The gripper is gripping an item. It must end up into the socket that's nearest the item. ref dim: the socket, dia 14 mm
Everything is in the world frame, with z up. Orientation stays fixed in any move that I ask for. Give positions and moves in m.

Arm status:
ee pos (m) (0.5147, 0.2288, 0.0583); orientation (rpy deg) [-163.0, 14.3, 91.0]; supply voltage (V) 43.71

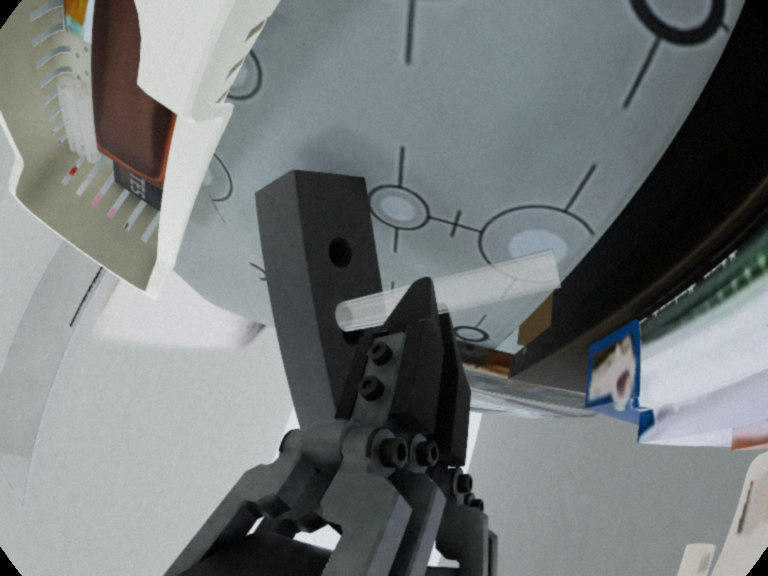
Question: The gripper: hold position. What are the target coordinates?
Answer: (0.5147, 0.2288, 0.0583)
